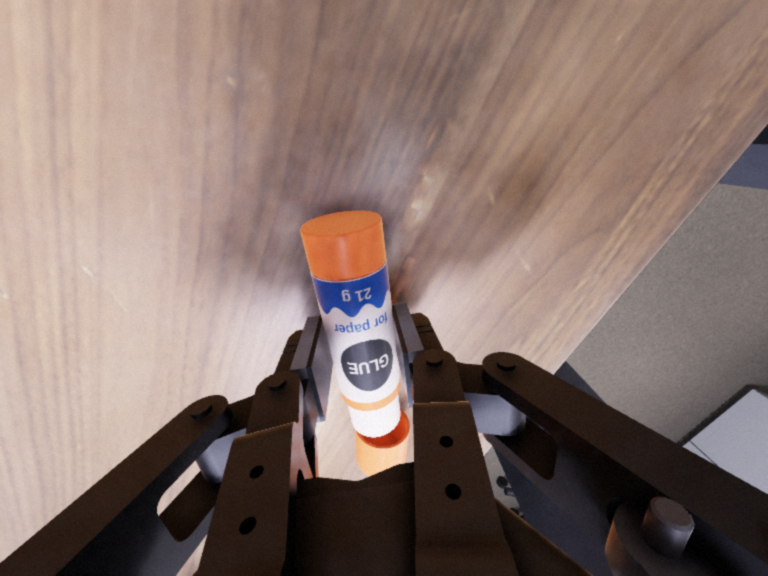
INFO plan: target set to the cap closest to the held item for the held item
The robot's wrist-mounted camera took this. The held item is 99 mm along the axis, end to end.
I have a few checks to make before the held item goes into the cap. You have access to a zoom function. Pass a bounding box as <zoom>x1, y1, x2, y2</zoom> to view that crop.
<zoom>230, 200, 470, 440</zoom>
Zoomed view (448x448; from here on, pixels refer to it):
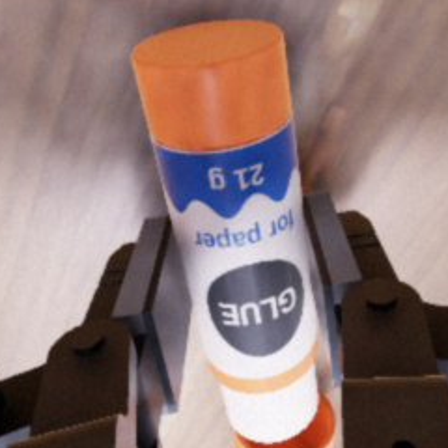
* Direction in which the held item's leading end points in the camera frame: [0.11, 0.87, 0.49]
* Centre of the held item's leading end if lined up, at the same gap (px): (285,400)

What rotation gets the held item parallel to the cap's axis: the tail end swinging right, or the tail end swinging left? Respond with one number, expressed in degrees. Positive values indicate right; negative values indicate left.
+8

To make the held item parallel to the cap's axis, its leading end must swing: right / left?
Left
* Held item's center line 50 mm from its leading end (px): (245,253)
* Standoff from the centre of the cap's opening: 6.6 mm
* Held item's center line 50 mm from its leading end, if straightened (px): (278,245)

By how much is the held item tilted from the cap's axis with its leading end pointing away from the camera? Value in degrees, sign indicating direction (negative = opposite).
+3

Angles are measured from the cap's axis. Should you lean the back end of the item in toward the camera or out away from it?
away
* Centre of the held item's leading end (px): (272,400)

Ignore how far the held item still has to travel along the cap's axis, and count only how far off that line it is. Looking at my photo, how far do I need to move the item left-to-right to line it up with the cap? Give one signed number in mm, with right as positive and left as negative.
+3.6 mm
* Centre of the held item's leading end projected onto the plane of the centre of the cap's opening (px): (271,417)
